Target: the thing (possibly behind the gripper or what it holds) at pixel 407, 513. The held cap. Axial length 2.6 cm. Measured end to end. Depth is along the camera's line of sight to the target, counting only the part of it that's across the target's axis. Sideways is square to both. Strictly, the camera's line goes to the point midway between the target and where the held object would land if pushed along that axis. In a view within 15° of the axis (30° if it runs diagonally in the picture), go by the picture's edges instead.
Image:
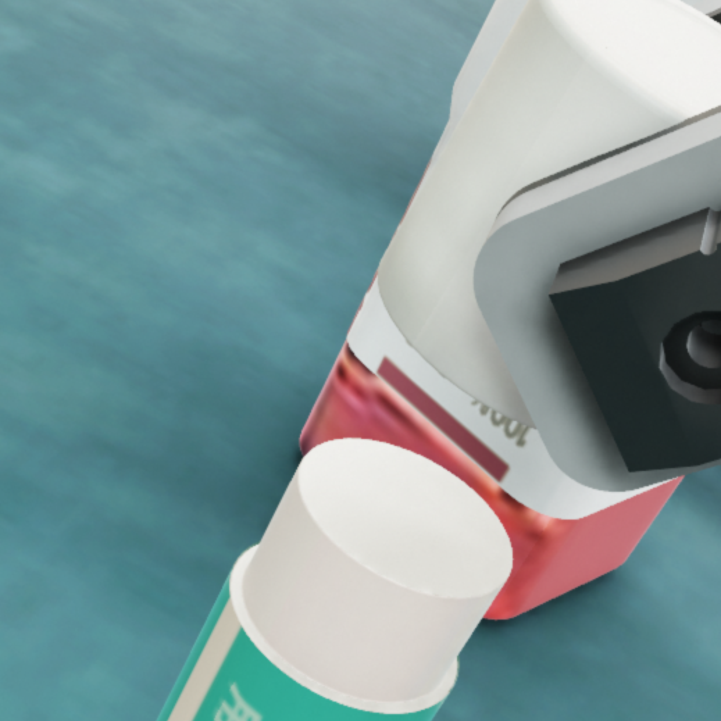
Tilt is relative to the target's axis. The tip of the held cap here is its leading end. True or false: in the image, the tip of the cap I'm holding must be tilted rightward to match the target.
True
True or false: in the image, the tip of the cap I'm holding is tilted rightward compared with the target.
False
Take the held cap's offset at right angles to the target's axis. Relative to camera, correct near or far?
Far
